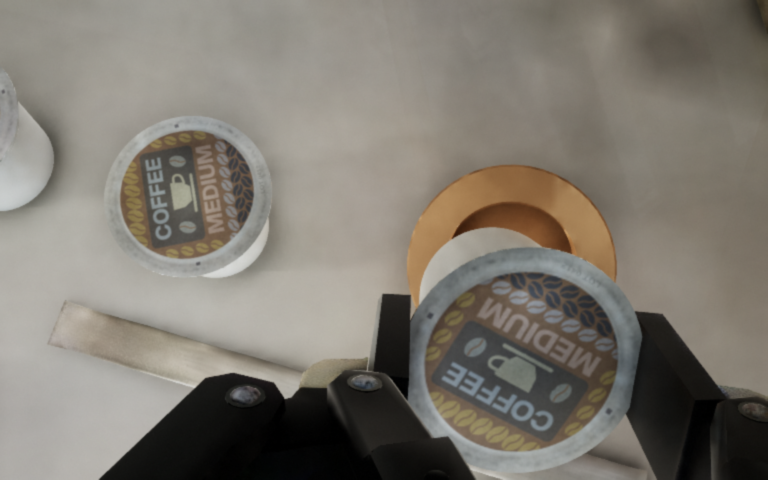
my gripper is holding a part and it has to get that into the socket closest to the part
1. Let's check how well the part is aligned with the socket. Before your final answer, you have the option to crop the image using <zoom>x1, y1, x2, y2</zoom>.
<zoom>360, 190, 630, 460</zoom>
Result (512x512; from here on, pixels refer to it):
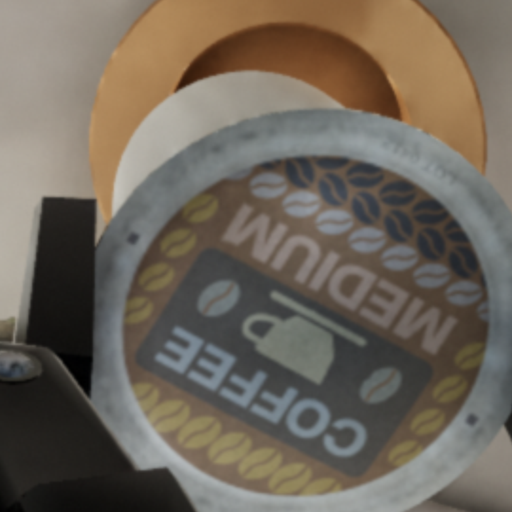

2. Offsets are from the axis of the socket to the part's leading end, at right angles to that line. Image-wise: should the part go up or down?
Up

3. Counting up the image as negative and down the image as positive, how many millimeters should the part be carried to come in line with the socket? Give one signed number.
-2.5 mm

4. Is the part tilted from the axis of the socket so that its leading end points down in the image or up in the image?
Up

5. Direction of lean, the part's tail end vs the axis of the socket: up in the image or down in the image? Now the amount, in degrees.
Down, 10 degrees

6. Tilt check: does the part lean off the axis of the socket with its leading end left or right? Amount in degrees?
Left, 10 degrees

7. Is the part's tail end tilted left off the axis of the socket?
No
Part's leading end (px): (244, 196)
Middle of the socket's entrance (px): (283, 149)
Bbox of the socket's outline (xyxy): [157, 22, 413, 274]
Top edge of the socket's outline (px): (285, 22)
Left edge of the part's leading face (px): (112, 201)
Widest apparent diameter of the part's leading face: 264 px
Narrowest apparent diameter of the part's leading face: 246 px
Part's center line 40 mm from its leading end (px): (299, 313)
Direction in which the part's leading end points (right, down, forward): [-0.02, -0.26, 0.97]
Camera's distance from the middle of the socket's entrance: 23.8 cm
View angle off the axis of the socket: 7 degrees
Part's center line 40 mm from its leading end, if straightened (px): (236, 250)
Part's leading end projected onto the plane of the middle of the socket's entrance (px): (248, 163)
